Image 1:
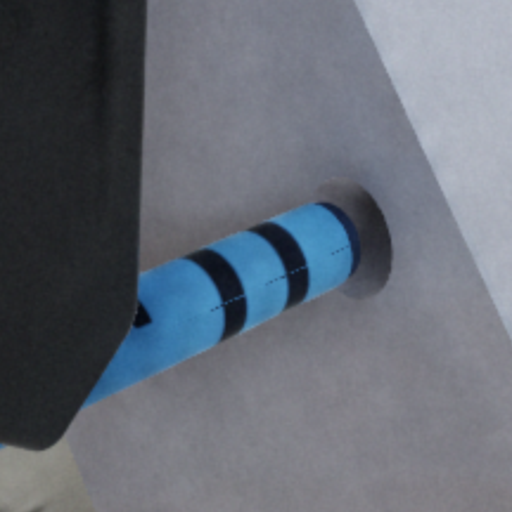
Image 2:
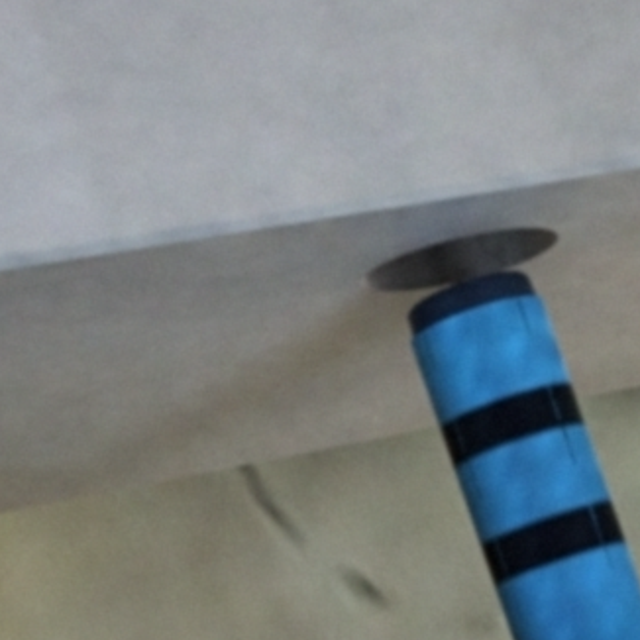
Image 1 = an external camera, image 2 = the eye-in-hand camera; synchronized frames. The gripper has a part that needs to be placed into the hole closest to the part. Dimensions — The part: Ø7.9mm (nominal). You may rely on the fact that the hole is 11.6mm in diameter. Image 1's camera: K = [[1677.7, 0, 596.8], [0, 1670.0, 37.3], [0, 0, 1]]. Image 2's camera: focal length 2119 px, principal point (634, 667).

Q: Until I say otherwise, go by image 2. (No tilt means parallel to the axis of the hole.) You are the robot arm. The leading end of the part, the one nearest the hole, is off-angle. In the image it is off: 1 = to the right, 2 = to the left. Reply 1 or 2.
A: 2

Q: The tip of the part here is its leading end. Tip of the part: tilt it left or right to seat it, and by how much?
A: Right by 5°
